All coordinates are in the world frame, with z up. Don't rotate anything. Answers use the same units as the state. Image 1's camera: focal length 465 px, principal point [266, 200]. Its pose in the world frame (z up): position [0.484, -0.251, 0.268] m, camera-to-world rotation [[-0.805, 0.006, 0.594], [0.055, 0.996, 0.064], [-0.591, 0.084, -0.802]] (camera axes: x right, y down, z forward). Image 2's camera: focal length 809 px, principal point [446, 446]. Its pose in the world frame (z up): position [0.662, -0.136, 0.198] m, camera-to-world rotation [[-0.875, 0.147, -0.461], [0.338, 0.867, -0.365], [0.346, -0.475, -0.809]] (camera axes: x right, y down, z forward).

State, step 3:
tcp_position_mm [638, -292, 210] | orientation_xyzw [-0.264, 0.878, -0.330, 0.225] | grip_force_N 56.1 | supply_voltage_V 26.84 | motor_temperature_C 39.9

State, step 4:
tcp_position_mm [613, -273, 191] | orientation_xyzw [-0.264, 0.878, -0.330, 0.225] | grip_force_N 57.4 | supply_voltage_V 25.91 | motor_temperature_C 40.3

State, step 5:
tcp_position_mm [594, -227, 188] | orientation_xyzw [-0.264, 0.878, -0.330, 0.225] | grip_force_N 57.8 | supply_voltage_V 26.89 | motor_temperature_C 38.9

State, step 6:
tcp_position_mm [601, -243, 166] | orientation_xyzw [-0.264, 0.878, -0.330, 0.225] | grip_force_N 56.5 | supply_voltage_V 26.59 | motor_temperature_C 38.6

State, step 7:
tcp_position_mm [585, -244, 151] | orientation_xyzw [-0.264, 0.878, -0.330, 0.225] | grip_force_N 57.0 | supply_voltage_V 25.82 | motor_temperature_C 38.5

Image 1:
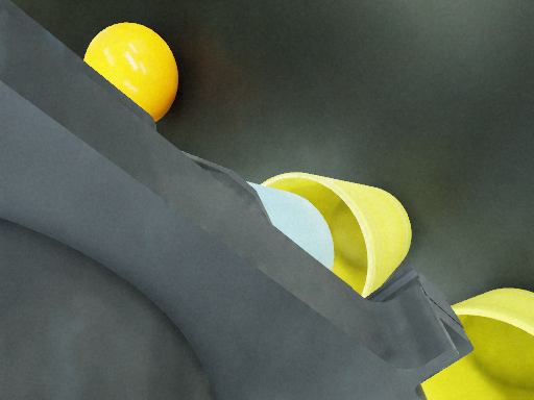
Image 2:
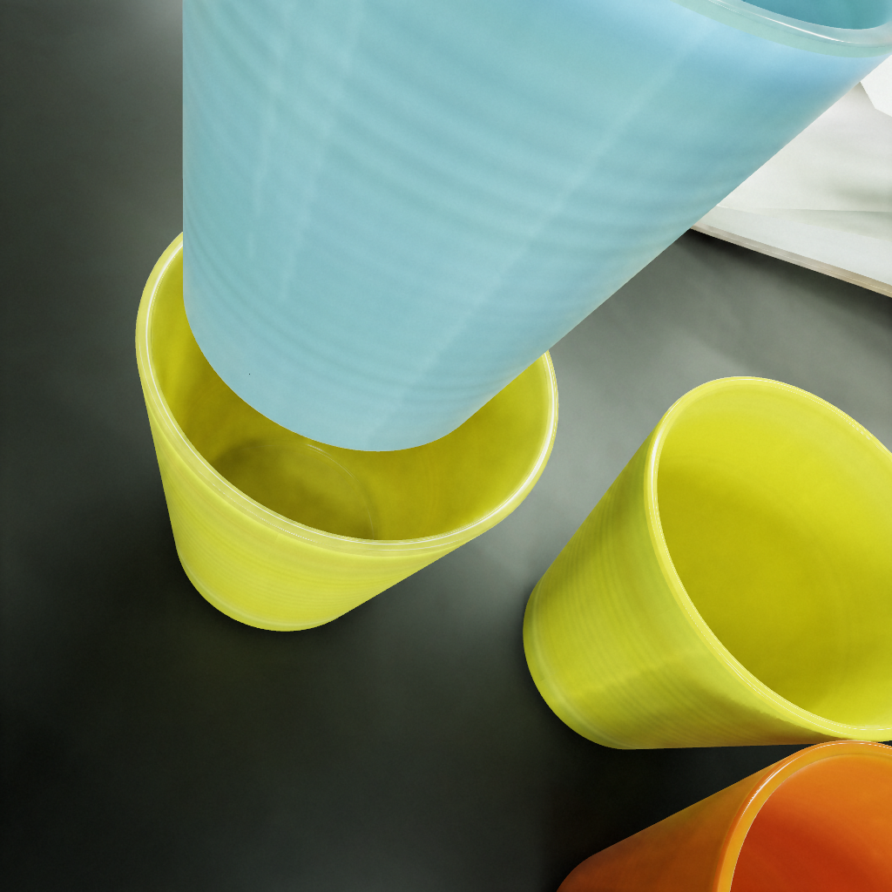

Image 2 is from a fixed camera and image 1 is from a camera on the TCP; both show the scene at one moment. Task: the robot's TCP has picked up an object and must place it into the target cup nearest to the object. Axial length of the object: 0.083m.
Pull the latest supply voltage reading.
25.82 V
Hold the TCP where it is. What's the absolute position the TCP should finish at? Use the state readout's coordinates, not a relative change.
[585, -244, 151]
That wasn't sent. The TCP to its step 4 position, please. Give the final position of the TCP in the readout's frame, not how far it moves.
[613, -273, 191]
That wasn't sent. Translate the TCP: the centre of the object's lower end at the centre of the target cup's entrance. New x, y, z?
[581, -241, 146]
